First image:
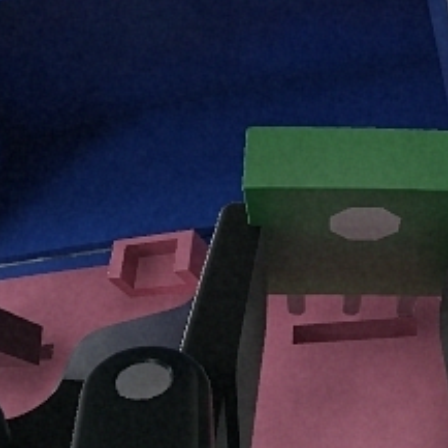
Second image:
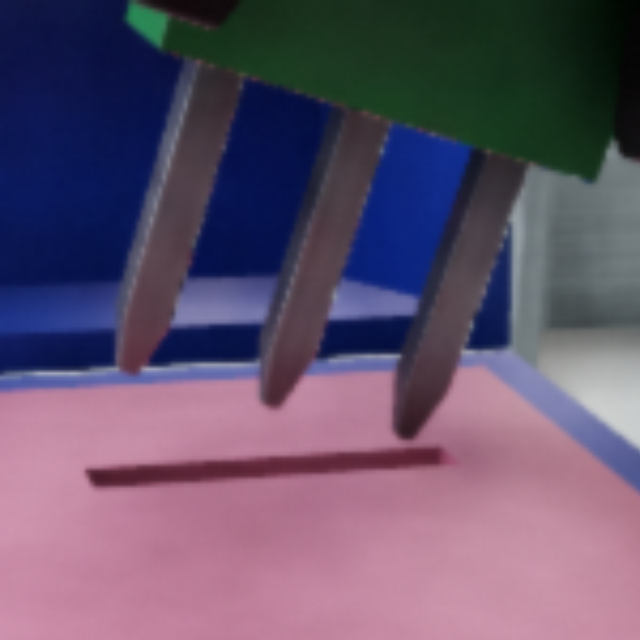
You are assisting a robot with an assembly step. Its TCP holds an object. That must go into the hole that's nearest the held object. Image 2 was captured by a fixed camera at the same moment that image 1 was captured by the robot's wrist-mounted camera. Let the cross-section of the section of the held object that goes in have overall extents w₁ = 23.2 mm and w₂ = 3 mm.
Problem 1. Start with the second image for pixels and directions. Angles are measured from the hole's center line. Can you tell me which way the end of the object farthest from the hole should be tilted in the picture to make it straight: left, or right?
Left
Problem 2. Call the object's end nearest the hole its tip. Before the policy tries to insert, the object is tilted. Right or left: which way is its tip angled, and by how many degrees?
Left, 17 degrees
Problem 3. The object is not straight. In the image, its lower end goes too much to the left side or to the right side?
left
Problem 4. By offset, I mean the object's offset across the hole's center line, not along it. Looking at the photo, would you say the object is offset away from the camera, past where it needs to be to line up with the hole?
Yes
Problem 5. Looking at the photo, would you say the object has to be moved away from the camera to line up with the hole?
No
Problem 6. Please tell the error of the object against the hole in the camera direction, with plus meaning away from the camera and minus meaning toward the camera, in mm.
+2.2 mm
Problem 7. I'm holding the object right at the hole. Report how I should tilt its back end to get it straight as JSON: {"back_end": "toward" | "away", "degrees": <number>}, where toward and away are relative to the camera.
{"back_end": "toward", "degrees": 2}
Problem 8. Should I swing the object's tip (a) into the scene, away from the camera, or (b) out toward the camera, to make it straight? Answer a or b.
a
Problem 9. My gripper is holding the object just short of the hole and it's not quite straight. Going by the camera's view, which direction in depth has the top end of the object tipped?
Away from the camera
